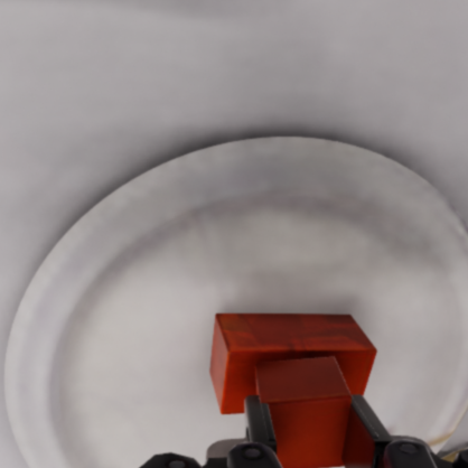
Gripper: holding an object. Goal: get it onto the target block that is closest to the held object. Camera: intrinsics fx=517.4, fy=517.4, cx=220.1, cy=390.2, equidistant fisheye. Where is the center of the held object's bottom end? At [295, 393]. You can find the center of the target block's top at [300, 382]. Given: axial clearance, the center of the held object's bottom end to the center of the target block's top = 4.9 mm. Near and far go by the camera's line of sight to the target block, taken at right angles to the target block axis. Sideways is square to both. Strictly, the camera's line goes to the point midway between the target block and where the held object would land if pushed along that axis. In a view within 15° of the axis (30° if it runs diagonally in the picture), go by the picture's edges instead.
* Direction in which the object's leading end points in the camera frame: [-0.01, -0.51, 0.86]
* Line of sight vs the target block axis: 41.8 deg
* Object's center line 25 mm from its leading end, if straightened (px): [317, 438]
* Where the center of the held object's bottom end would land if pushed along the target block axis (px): [292, 385]
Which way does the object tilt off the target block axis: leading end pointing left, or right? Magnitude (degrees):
Right, 5.5 deg
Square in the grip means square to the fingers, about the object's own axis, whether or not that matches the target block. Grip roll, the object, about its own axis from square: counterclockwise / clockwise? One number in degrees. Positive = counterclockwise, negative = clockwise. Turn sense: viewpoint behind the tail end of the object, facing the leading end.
6.0
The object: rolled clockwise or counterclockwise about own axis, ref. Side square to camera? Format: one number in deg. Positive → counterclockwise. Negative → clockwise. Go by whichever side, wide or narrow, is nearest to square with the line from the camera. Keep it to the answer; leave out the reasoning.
-11.2
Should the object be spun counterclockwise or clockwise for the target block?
Clockwise
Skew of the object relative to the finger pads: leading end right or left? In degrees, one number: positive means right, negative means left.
0.2
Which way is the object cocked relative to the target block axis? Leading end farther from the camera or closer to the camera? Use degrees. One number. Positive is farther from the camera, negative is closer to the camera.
11.0
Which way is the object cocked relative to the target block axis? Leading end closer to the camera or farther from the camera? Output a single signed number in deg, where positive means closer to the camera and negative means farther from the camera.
-11.0
